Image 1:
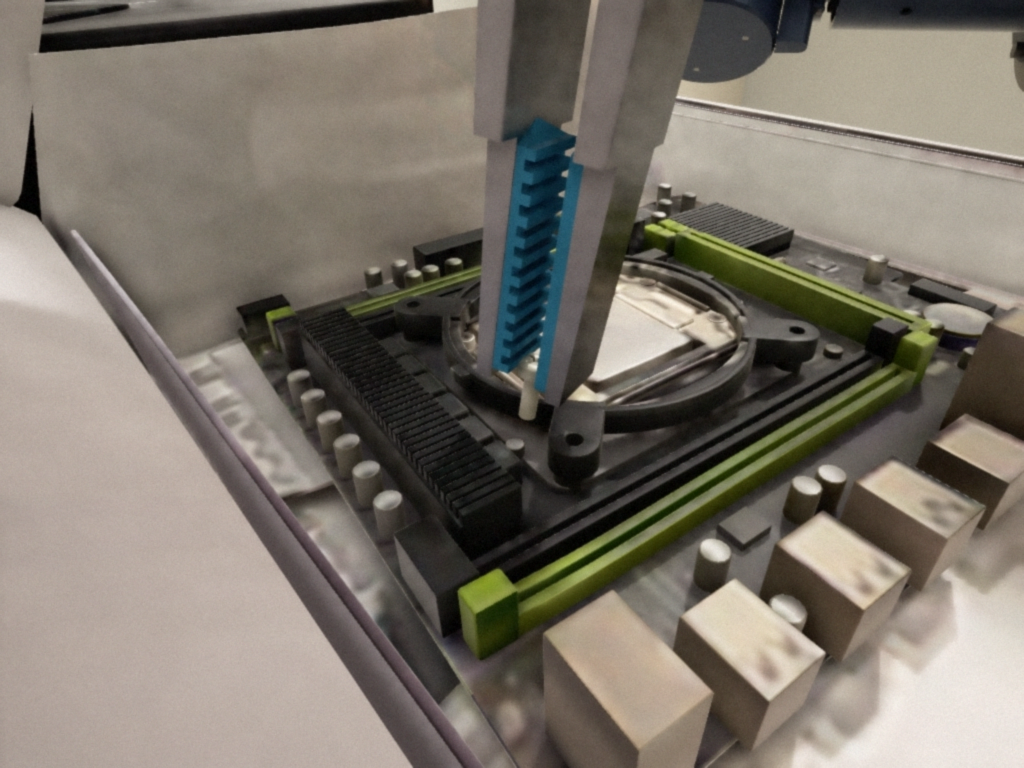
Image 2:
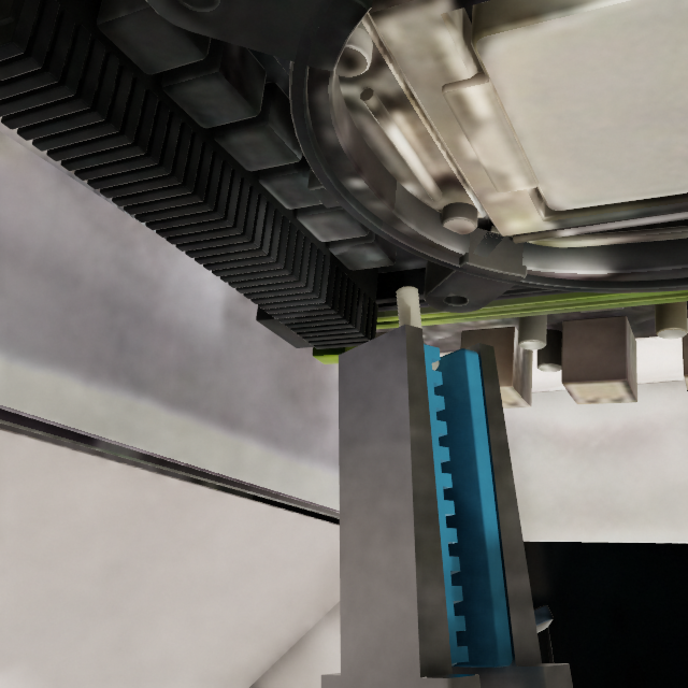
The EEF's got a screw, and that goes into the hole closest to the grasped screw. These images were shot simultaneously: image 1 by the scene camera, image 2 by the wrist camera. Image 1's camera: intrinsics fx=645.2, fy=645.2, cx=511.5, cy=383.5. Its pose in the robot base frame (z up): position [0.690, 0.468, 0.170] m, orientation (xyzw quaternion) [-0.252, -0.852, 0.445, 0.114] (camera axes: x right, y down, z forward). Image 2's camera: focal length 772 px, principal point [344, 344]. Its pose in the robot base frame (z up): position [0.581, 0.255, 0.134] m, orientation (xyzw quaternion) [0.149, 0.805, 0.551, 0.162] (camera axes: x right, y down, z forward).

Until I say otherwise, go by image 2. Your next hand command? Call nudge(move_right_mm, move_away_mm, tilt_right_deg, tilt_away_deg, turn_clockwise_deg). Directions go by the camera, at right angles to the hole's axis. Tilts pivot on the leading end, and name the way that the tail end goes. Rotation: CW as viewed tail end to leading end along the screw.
nudge(8.9, 8.2, -9, 0, 0)
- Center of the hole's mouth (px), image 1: [574, 439]
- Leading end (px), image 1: [526, 416]
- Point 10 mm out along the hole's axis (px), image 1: [575, 403]
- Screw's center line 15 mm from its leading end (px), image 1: [536, 361]
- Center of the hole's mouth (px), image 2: [456, 301]
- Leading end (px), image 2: [406, 289]
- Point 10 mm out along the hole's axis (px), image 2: [453, 351]
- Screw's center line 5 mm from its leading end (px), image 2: [409, 315]
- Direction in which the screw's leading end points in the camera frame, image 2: [-0.06, -0.94, 0.35]
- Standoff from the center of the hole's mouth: 1.9 mm
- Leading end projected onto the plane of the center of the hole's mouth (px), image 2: [407, 279]
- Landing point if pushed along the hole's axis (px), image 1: [526, 422]
